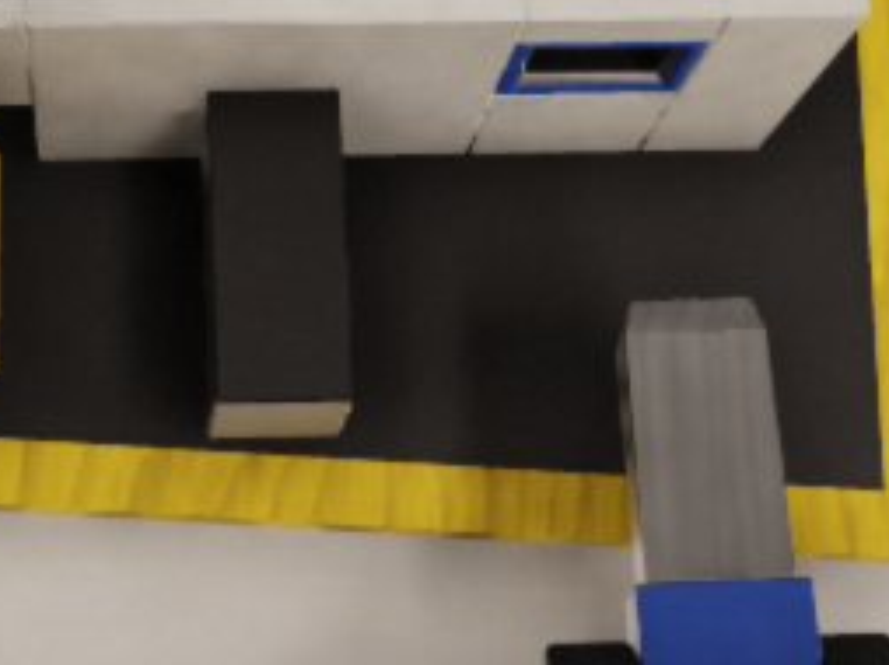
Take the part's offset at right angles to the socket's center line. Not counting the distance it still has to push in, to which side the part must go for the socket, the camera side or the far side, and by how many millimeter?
To the camera side, 2.3 mm.
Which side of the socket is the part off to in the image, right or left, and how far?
Right, 5.1 mm
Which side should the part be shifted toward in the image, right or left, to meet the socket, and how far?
Left, 5.1 mm
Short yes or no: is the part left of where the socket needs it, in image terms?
No
